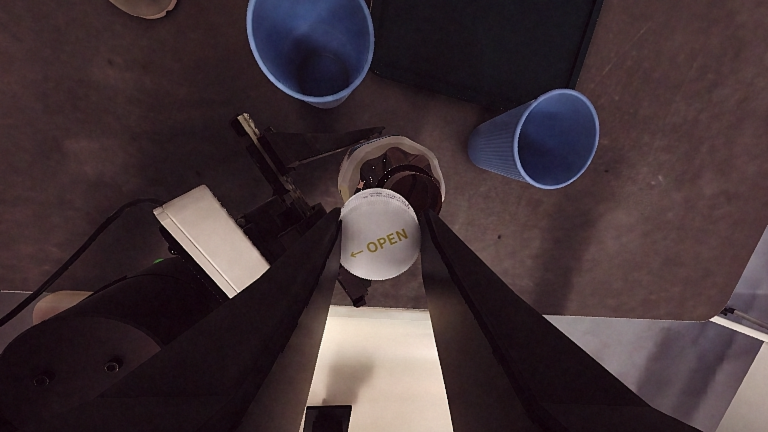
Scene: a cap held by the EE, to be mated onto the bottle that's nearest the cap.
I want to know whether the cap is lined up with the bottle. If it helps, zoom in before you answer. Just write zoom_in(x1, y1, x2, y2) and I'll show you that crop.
zoom_in(250, 110, 500, 360)
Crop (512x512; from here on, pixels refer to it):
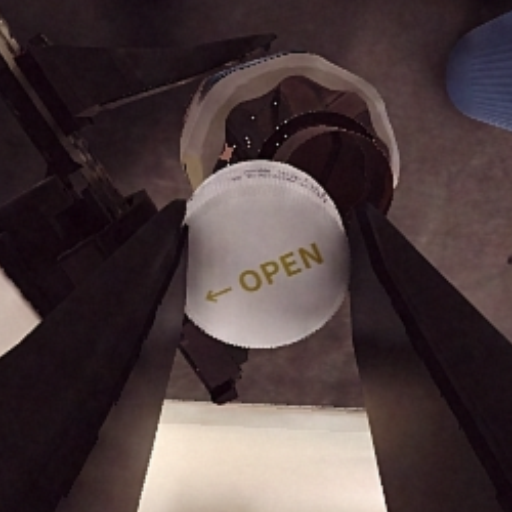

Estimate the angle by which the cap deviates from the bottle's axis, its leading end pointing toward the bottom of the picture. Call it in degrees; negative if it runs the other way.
-7

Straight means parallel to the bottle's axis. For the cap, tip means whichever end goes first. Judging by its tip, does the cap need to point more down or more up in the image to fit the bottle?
down

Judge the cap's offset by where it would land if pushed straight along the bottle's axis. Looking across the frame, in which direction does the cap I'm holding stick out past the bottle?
To the left.

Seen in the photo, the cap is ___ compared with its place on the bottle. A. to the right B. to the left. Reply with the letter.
B

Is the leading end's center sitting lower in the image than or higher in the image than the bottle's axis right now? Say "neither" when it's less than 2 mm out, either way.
Lower

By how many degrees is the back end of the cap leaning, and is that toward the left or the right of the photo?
8°, toward the left.
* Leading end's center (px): x=260, y=236
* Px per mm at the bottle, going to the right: 4.8
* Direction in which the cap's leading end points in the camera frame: [-0.03, -0.36, 0.93]
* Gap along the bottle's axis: 6 mm
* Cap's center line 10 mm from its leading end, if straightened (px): x=268, y=252
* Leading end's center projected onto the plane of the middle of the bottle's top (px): x=256, y=228
